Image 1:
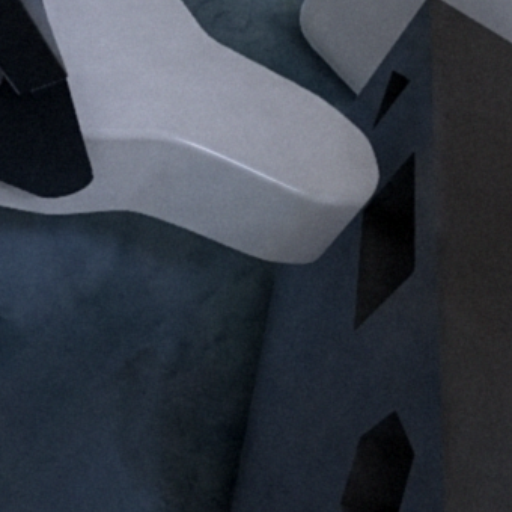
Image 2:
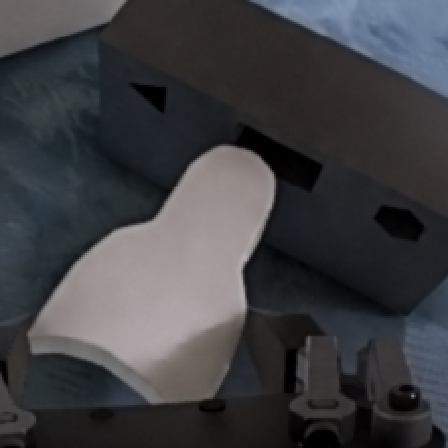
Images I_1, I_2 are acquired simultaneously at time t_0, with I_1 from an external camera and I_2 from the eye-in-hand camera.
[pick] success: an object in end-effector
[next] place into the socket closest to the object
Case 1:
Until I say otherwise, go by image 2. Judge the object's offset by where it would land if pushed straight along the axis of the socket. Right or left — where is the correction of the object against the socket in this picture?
Right

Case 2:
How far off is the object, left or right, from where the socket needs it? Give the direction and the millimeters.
6.4 mm left

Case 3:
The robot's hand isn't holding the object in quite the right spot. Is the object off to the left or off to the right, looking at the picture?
It's off to the left.

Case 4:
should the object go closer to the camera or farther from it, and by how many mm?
closer to the camera, 2.4 mm
